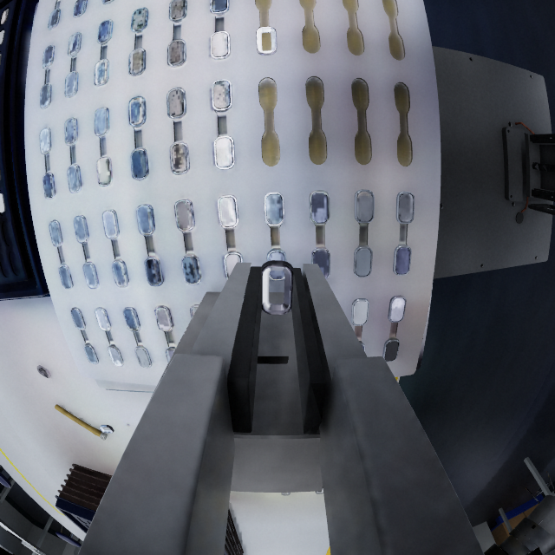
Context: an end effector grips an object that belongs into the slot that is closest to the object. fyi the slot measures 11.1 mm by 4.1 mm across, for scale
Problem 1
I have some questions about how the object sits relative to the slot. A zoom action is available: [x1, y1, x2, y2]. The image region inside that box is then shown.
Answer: [180, 220, 330, 370]
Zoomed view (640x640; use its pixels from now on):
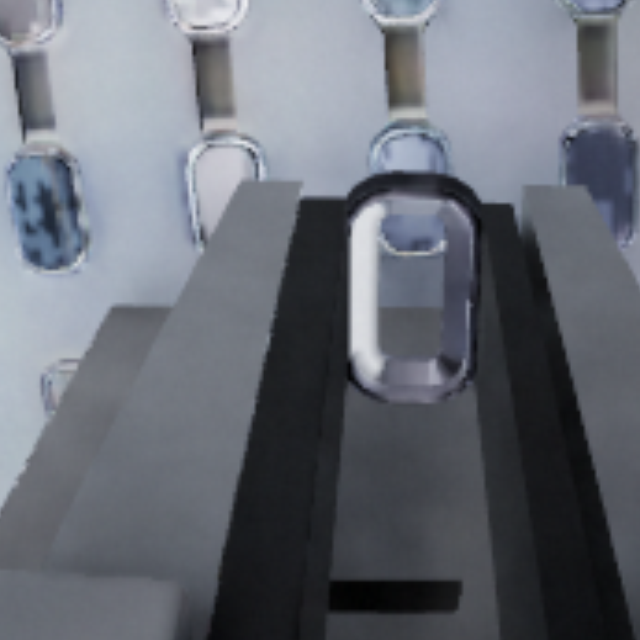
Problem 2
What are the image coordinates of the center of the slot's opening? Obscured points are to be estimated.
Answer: [386, 596]
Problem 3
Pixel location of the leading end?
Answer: [408, 400]
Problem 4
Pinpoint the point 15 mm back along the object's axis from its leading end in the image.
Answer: [413, 189]
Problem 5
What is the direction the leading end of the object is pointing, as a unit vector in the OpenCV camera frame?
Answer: [-0.02, 0.92, 0.38]
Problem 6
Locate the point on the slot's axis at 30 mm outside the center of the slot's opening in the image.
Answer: [383, 207]
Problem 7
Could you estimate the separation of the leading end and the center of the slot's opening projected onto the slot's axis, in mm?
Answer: 16.4 mm
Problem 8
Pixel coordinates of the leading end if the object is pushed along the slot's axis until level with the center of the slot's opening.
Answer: [408, 596]
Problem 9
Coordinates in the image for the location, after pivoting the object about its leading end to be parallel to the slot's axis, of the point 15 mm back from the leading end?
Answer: [408, 186]
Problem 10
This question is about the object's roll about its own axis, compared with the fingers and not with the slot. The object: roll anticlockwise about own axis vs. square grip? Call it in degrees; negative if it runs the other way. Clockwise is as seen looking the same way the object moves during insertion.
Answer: -1.1
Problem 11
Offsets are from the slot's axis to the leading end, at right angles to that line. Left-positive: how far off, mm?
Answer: -1.6 mm
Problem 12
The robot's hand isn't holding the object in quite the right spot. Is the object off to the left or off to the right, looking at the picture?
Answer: It's off to the right.
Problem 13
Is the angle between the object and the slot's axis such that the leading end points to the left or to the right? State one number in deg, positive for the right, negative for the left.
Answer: -1.1
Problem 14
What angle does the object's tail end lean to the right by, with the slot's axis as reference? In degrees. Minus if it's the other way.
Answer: 1.1
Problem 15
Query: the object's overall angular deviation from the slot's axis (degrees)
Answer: 2.5 degrees
